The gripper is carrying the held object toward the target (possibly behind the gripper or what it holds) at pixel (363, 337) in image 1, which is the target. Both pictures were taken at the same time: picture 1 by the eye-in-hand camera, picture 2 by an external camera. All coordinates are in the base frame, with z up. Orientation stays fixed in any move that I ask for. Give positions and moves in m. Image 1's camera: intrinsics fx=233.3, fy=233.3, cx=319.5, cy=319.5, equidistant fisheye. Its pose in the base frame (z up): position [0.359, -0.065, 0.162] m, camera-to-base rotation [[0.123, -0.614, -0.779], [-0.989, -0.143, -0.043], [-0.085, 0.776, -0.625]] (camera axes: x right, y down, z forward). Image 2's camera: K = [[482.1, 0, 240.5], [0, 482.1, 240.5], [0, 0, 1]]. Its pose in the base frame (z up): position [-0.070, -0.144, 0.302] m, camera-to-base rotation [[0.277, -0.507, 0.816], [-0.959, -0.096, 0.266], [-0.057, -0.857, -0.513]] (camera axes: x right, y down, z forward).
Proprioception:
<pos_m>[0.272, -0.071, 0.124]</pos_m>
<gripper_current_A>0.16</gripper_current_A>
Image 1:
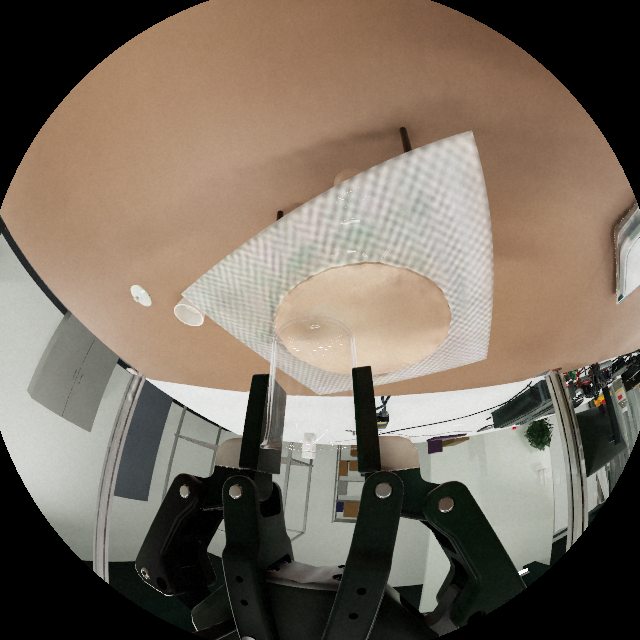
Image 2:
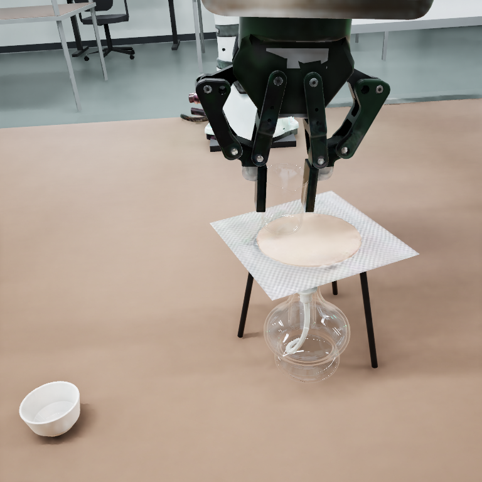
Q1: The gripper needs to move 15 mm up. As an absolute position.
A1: [0.272, -0.071, 0.139]
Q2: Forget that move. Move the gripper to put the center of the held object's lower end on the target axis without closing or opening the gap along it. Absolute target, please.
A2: [0.267, -0.095, 0.124]
